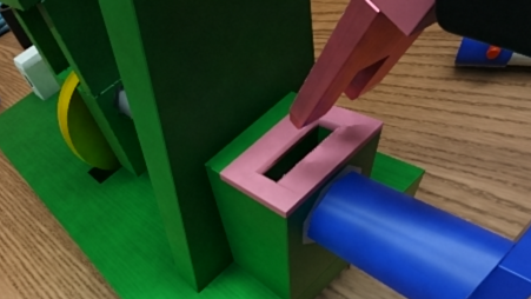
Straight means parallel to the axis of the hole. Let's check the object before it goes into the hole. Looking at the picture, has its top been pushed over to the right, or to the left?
Right

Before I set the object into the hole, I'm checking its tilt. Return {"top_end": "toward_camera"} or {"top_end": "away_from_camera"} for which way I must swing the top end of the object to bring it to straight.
{"top_end": "away_from_camera"}

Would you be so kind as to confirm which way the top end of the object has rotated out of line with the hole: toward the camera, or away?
Toward

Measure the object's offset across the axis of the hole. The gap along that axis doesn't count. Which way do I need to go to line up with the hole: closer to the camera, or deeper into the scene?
Deeper into the scene.

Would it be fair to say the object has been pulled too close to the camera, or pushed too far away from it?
pulled

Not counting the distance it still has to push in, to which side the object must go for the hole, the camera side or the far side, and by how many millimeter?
To the far side, 0.8 mm.

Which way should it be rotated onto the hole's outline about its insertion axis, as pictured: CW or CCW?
CCW

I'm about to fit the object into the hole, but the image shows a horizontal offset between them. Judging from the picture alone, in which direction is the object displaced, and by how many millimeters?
Right, 5.4 mm.

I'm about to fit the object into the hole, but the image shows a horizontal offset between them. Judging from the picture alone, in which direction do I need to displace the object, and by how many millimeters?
Left, 5.4 mm.
